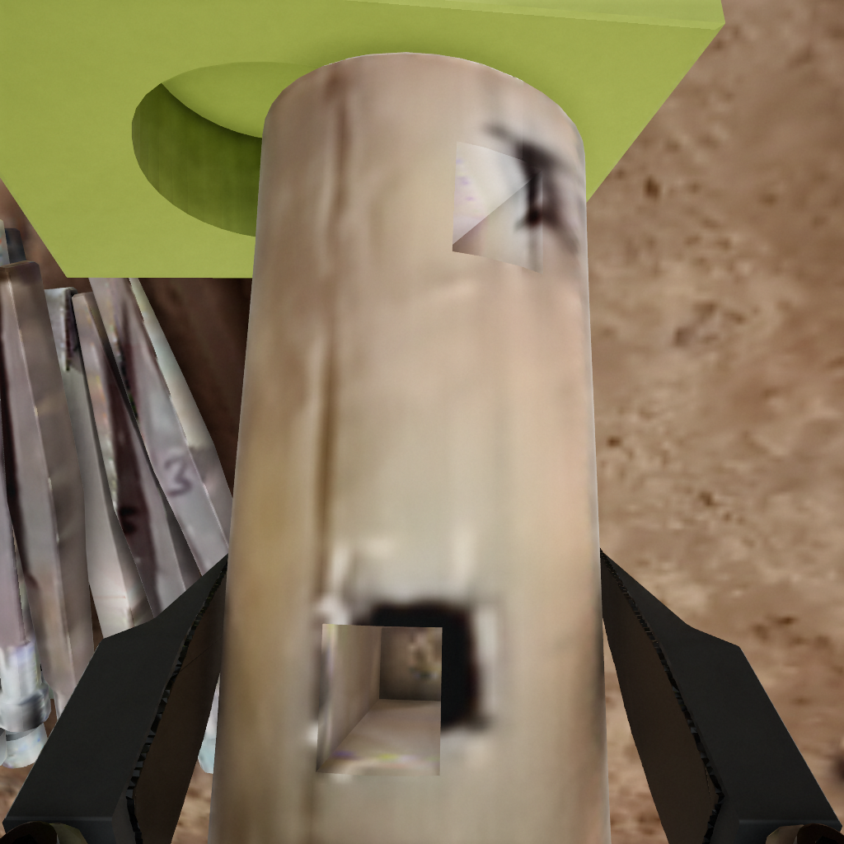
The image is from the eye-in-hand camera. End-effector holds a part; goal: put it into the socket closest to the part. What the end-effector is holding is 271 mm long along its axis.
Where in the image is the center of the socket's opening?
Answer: [285, 168]

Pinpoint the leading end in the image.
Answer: [418, 159]

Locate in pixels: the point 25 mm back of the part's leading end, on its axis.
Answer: [415, 275]

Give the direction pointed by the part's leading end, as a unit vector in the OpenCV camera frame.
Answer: [0.02, -0.98, 0.21]

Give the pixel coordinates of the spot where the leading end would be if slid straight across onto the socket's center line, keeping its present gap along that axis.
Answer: [286, 201]

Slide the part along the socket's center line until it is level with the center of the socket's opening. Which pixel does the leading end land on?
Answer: [414, 123]

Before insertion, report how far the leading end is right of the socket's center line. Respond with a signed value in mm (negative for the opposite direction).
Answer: 27.8

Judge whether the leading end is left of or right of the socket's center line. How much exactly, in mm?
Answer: 27.8 mm right

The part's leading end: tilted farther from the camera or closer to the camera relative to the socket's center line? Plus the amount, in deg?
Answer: 1 deg closer

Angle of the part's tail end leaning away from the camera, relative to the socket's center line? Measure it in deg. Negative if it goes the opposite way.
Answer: 1

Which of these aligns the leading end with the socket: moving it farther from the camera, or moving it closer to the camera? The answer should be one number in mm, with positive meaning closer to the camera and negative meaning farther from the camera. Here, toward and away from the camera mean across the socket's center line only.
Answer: -14.0

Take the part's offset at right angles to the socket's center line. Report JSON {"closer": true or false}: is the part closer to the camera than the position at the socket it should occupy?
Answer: {"closer": true}

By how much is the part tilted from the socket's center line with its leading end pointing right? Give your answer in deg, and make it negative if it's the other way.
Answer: 6
